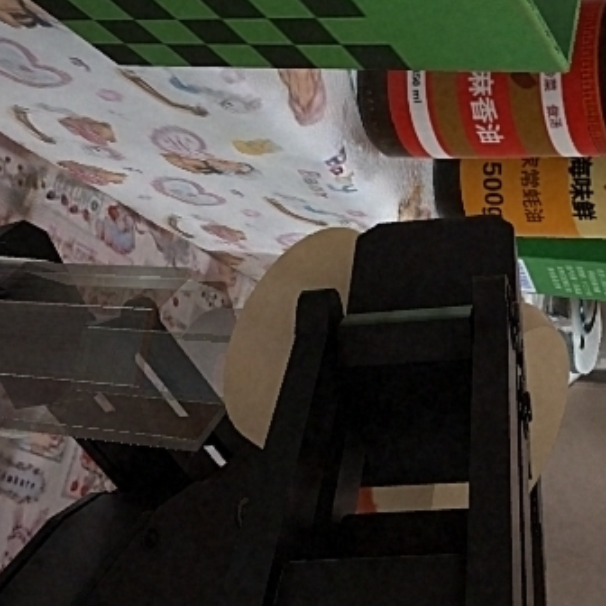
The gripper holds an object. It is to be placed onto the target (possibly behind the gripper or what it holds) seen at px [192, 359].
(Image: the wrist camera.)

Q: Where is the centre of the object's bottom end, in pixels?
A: (308, 334)

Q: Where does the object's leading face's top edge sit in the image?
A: (349, 227)

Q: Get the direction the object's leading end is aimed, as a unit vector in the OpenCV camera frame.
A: [-0.77, -0.27, 0.58]

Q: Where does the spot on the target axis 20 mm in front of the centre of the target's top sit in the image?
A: (325, 369)

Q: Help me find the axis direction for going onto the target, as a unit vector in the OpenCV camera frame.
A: [-0.91, 0.03, 0.40]

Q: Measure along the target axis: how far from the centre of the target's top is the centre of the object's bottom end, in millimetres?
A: 15.3 mm

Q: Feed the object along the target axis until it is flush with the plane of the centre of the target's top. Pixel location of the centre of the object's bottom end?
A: (211, 328)

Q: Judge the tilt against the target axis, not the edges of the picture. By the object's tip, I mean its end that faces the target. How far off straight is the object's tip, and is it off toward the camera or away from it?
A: 9°, away from the camera

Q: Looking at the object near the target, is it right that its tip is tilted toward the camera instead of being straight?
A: No

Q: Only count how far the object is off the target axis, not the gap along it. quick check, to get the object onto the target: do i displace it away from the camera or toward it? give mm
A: toward the camera, 3.6 mm

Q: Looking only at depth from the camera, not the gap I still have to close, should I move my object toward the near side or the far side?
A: Toward the near side.

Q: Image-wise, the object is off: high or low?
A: High

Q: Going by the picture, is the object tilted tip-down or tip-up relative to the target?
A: tip-up

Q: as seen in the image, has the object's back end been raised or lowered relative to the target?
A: it's been lowered.
